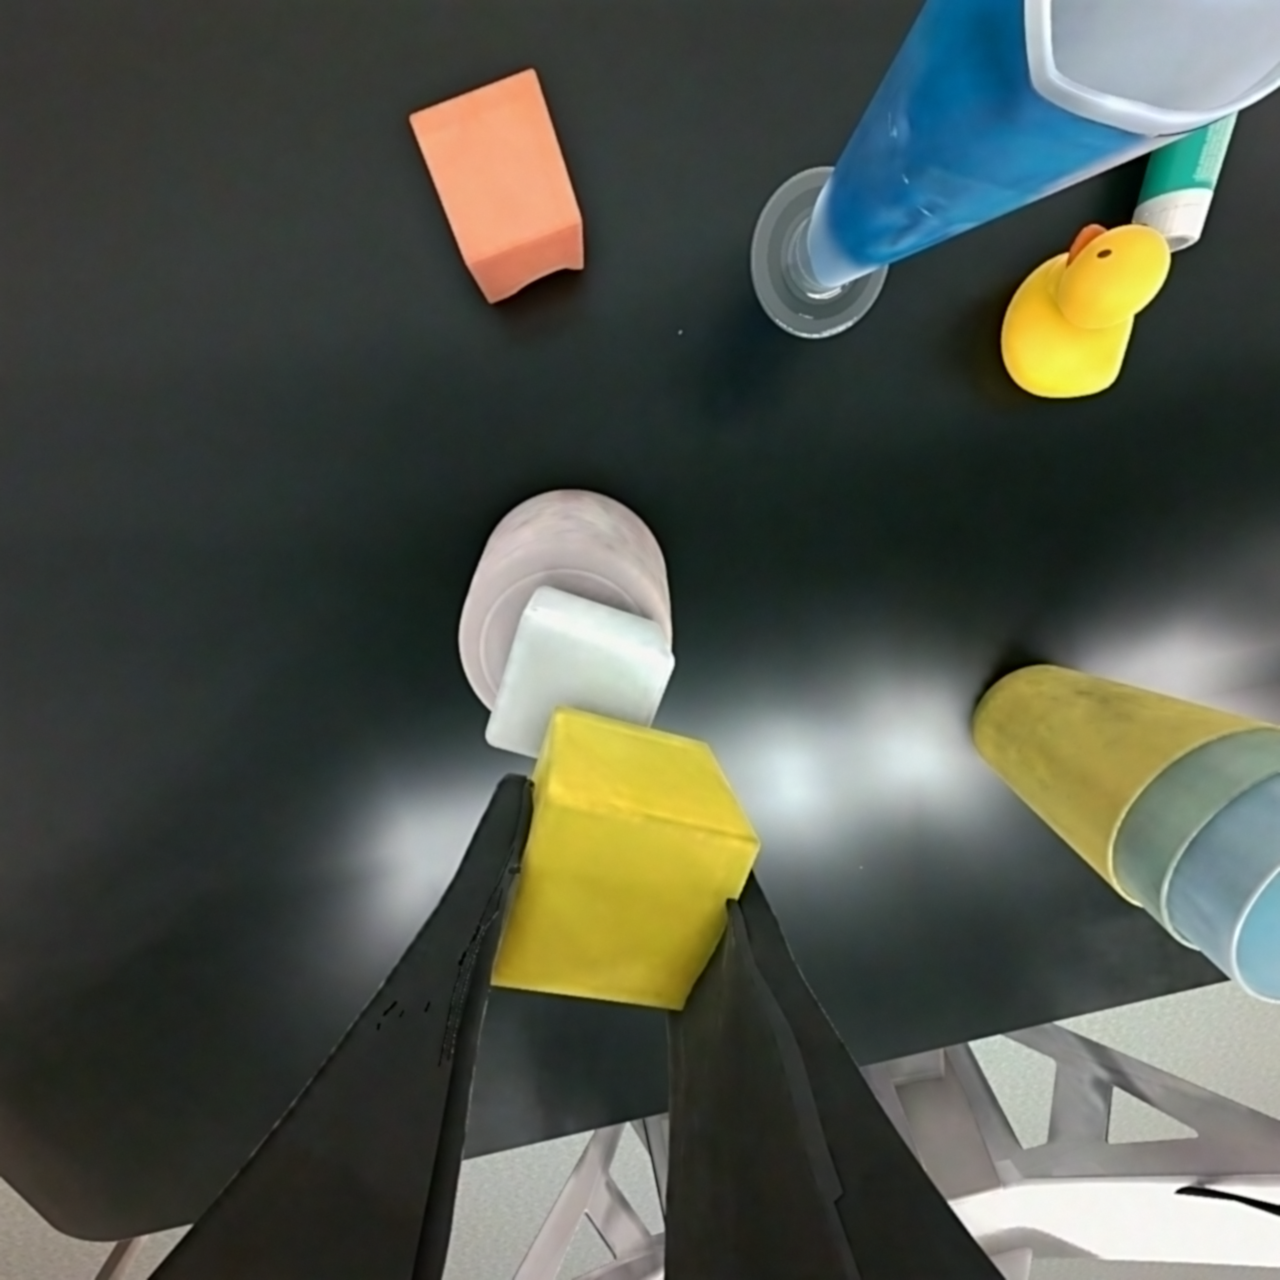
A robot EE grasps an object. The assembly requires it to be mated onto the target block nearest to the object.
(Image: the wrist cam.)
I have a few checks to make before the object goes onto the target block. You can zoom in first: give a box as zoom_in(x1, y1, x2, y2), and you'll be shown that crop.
zoom_in(320, 540, 790, 1010)
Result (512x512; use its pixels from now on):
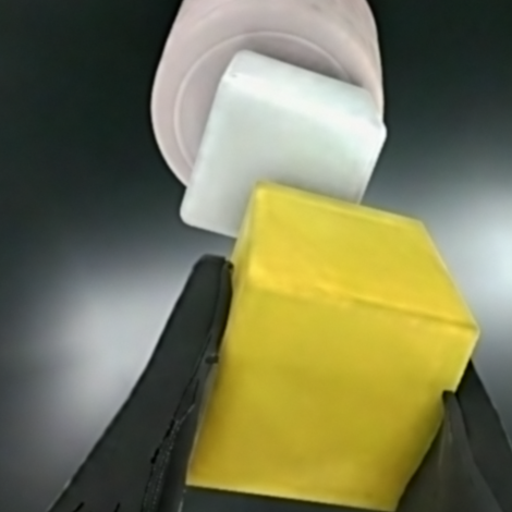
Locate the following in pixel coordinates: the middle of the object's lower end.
(315, 276)
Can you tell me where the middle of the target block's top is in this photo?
(283, 179)
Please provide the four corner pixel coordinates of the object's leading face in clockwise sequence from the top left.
(256, 177), (422, 220), (366, 363), (208, 332)
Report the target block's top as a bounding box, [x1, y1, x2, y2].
[177, 78, 390, 267]
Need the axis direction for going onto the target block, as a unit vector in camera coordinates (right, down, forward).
[-0.09, -0.32, 0.94]
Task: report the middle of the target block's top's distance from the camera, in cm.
10.8 cm
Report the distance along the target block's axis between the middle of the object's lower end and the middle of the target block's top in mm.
3.1 mm
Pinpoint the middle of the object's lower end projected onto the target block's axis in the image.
(282, 186)
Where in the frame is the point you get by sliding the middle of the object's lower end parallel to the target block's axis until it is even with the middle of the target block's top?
(314, 267)
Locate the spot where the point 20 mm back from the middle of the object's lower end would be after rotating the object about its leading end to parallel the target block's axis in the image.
(319, 348)
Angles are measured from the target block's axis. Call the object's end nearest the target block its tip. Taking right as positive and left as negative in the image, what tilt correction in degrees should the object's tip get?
2°
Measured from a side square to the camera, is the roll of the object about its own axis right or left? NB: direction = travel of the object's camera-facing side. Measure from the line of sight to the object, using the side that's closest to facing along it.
right
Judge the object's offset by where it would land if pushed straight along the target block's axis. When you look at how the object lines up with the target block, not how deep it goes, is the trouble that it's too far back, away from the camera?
Yes
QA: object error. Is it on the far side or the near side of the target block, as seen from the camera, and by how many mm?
Far side, 20.2 mm
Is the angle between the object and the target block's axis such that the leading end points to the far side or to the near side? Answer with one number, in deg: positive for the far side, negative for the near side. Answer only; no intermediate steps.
3
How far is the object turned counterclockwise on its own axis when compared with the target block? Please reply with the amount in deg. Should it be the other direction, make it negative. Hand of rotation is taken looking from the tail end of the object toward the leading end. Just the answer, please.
2
